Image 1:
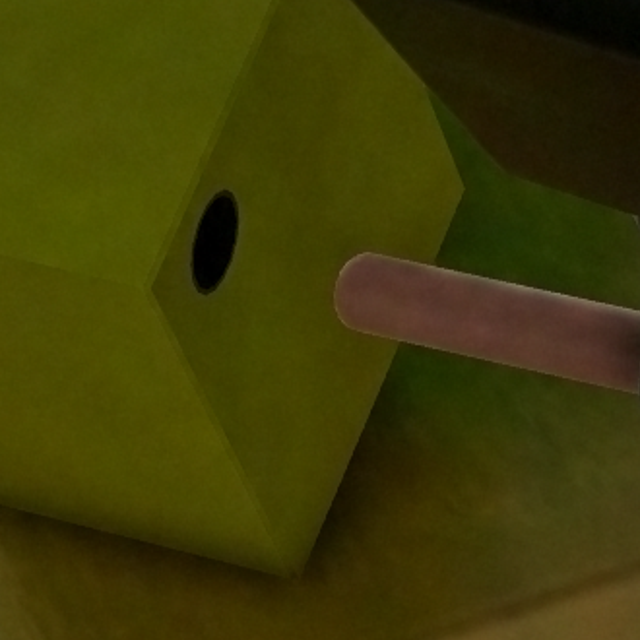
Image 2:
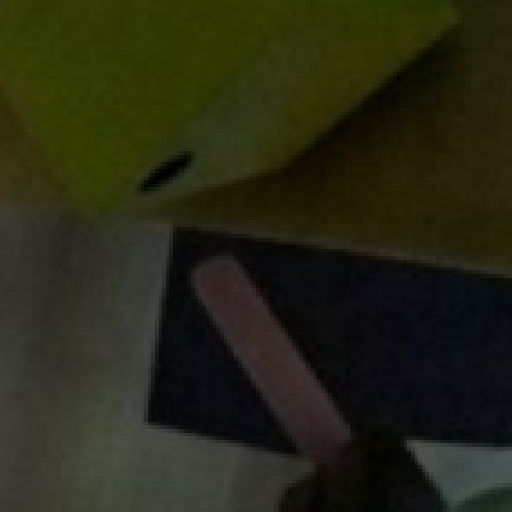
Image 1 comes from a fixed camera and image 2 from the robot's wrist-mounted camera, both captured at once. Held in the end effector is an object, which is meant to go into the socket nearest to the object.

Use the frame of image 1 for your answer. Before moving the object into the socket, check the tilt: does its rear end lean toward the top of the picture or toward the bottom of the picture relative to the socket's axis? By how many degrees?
Up, 0.6°
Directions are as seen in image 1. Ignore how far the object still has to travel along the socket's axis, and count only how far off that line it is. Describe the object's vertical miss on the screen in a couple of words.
Too far down
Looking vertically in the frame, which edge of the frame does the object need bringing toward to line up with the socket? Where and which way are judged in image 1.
The top edge
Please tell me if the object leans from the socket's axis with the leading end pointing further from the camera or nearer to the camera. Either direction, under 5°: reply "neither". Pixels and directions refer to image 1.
neither
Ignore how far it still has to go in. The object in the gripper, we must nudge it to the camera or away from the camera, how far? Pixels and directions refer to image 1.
Away from the camera, 2 mm.
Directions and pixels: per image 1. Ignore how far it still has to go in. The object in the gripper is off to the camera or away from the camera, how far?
To the camera, 2 mm.
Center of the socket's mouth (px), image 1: (215, 242)
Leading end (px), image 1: (342, 287)
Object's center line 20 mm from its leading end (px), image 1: (588, 341)
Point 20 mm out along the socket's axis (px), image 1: (455, 298)
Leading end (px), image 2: (206, 262)
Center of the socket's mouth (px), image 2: (166, 172)
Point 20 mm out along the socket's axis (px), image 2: (261, 312)
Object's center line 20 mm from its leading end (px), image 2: (302, 406)
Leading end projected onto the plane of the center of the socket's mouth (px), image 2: (153, 182)
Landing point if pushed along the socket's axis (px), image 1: (203, 254)
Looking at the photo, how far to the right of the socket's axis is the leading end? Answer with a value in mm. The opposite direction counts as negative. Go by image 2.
-2
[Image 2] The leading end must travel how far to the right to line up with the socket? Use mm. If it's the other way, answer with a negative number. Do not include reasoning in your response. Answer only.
2
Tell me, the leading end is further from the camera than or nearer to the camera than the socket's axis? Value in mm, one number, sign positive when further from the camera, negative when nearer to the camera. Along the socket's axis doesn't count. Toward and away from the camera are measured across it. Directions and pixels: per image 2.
0
